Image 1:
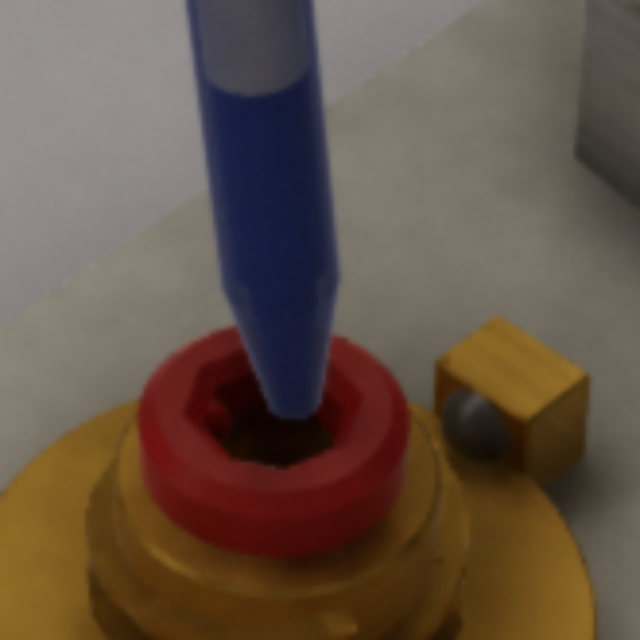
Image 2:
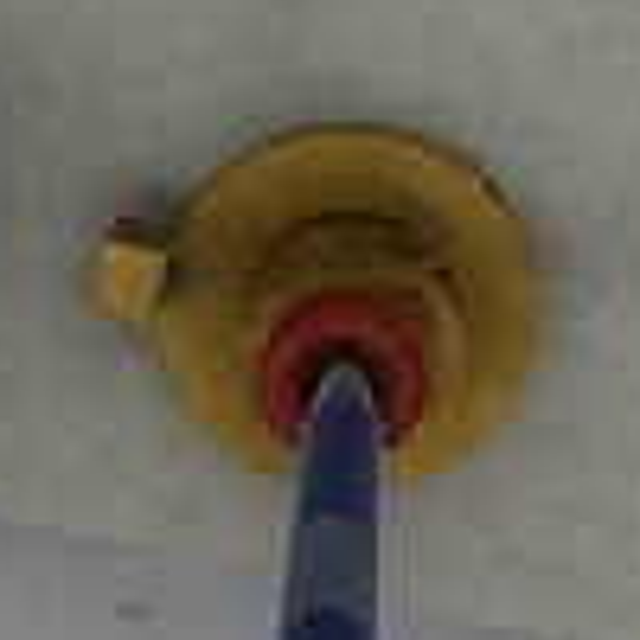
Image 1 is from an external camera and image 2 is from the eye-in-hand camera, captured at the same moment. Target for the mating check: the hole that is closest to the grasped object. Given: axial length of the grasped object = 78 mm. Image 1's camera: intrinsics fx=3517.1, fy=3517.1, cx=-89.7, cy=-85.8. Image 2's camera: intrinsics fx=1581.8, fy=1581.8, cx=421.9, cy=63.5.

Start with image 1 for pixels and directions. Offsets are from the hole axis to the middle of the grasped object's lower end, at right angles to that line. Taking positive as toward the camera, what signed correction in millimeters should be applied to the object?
-1.5 mm

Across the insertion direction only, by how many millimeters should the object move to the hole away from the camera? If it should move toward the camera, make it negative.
+1.5 mm

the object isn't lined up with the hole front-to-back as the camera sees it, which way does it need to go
back, away from the camera

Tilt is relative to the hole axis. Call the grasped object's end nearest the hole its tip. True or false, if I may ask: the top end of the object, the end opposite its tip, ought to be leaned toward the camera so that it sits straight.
True

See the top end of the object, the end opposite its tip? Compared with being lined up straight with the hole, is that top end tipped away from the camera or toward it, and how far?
Away from the camera, 3 degrees.

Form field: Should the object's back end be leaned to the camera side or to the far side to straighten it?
The back end should be leaned 3° to the camera side.

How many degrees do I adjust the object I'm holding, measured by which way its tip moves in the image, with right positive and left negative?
-5°

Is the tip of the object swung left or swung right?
It's swung right.

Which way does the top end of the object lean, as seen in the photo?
Left

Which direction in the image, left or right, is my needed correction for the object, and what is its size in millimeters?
Left, 1.4 mm
